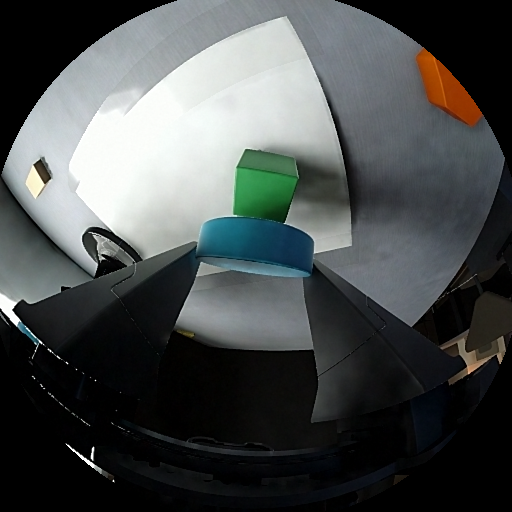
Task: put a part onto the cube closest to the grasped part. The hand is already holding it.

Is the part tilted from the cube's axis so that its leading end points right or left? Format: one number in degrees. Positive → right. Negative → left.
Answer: 0.4

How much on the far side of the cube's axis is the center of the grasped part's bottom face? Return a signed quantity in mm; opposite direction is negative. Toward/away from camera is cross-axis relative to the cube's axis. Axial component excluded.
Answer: 14.0

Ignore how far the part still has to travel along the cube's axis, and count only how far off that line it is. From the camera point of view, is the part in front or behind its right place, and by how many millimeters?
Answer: Behind, 14.0 mm

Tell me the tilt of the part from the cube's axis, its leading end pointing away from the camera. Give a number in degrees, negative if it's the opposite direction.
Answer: -28.9

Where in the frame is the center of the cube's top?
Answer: [262, 197]

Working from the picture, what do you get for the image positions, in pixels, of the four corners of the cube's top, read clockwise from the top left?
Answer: [235, 166], [300, 177], [285, 224], [231, 215]

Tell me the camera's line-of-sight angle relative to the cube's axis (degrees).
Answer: 33.4

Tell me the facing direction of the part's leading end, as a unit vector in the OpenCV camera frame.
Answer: [0.14, -0.98, 0.16]

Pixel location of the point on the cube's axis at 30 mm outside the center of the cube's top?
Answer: [255, 247]

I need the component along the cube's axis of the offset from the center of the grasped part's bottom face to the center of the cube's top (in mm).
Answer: 12.1

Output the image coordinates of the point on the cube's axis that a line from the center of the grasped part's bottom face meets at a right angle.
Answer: [260, 214]

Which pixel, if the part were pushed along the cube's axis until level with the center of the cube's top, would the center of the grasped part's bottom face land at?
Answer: [259, 220]
